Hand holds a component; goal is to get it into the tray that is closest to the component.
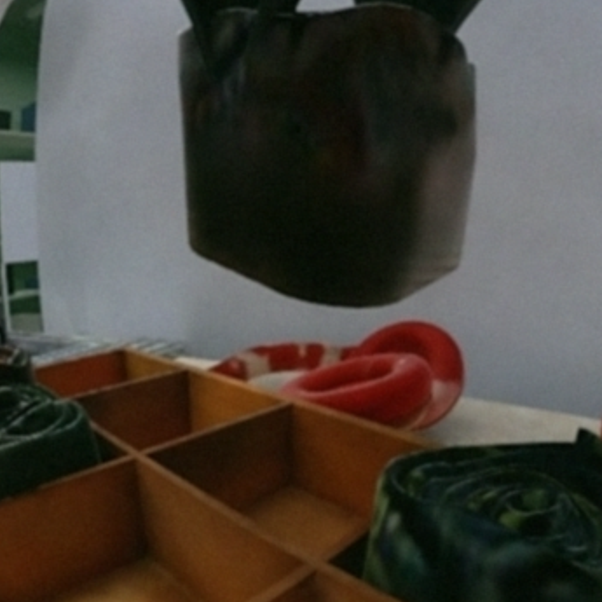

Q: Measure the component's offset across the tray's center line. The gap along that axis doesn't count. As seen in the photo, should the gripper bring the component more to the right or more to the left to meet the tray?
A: It should bring it more to the left.

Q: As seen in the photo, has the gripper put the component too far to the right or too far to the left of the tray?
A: It has put it too far to the right.

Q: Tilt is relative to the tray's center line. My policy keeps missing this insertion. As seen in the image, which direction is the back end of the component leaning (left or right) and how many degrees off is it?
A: Right, 4 degrees

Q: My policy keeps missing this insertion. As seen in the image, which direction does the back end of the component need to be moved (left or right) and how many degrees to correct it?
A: Left, 4 degrees

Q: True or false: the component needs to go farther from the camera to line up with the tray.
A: False

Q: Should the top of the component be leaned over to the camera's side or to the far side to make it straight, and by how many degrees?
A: To the far side, 20 degrees.

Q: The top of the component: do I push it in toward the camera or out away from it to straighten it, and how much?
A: Out away from the camera, 20 degrees
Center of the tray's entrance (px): (300, 456)
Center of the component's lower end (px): (325, 242)
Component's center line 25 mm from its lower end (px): (331, 169)
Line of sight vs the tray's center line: 64°
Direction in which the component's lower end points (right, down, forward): [-0.02, 0.77, 0.64]
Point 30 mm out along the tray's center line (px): (303, 376)
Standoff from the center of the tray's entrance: 74.4 mm
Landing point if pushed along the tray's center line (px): (318, 447)
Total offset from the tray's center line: 10.8 mm
